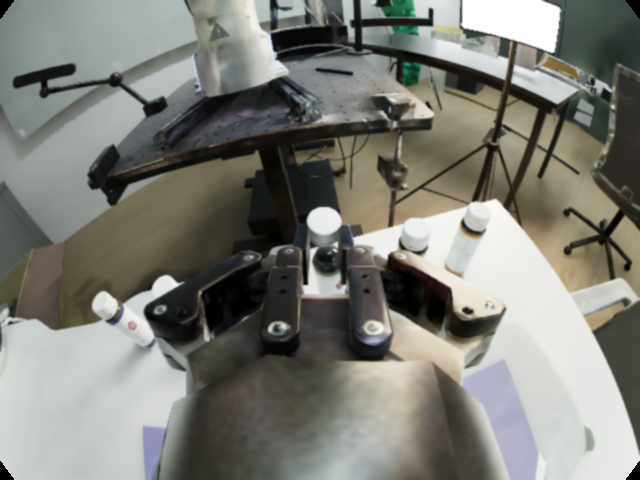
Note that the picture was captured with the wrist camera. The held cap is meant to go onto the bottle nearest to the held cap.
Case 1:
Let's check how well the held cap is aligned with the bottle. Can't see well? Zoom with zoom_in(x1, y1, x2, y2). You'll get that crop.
zoom_in(270, 180, 370, 280)
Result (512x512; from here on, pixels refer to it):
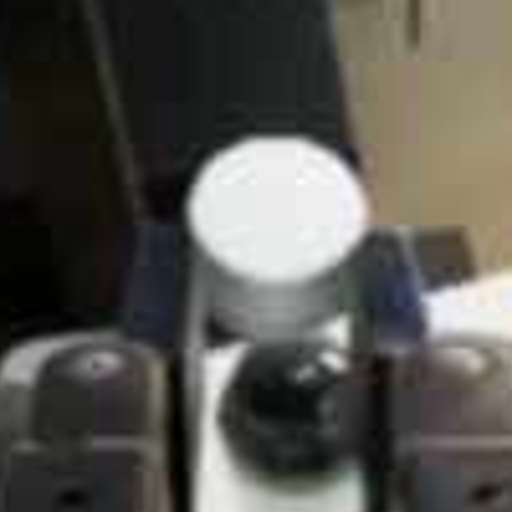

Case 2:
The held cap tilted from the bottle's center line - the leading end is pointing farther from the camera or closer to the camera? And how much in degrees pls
Farther, 12 degrees

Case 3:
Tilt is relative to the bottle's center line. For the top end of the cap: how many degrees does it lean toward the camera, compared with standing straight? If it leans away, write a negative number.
+12°

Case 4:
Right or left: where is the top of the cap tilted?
right

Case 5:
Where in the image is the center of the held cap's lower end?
(275,267)

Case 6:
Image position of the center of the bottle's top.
(292,371)

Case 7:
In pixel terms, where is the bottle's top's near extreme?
(298,418)

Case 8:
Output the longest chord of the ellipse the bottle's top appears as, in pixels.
117 px

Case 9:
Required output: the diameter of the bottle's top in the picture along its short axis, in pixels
91 px

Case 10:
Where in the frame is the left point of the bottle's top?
(233,379)

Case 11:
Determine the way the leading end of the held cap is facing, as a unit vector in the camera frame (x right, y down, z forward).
[0.00, 0.49, 0.87]

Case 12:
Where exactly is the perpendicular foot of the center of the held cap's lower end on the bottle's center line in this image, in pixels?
(277,268)

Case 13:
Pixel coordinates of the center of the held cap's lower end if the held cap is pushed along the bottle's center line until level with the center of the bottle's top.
(289,369)

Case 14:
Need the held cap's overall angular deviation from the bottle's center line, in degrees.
13 degrees
